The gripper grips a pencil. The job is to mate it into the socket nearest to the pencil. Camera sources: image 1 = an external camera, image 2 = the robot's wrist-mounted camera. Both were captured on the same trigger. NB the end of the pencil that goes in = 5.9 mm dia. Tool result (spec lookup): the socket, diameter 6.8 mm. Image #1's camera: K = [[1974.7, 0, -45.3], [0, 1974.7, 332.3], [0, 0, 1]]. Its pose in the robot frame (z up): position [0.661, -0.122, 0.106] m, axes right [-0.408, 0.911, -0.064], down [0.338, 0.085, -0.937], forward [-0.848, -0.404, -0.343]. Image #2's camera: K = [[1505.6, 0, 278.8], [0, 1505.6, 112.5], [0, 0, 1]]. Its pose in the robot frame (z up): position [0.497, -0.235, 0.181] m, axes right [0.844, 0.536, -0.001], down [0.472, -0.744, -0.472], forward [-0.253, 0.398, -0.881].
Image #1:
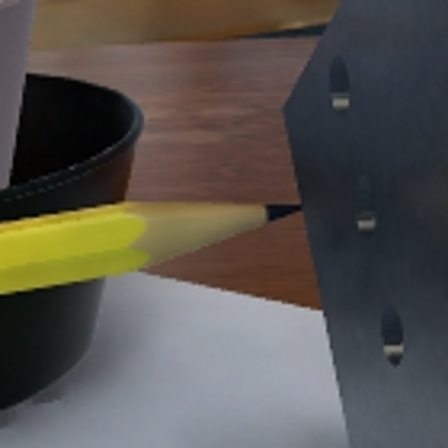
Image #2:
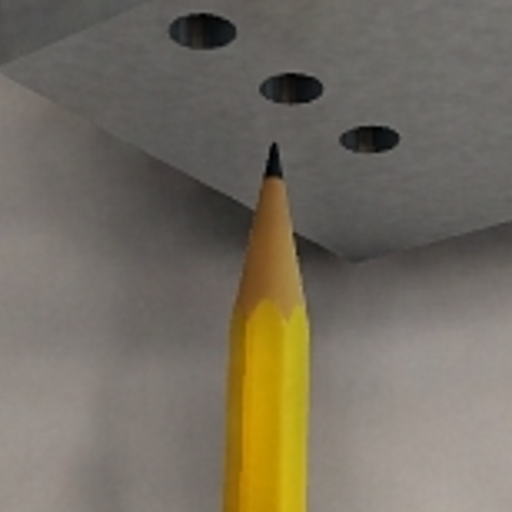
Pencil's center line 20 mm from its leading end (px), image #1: (123, 237)
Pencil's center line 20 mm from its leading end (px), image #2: (268, 330)
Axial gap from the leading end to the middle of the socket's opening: 6 mm
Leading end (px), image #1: (303, 207)
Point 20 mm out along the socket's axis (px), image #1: (184, 226)
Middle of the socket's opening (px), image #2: (291, 89)
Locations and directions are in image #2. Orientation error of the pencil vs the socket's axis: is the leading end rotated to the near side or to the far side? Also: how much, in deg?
4.2 deg to the near side
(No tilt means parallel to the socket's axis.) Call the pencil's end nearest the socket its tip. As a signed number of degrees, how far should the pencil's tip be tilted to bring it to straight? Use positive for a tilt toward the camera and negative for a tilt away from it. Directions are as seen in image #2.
-4.2°
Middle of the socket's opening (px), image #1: (365, 207)
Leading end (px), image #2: (274, 141)
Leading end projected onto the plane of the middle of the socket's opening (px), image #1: (359, 201)
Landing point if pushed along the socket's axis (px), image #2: (274, 88)
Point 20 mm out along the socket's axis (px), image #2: (290, 266)
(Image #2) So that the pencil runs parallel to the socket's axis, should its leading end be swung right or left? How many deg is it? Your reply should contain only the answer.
1.1 deg left
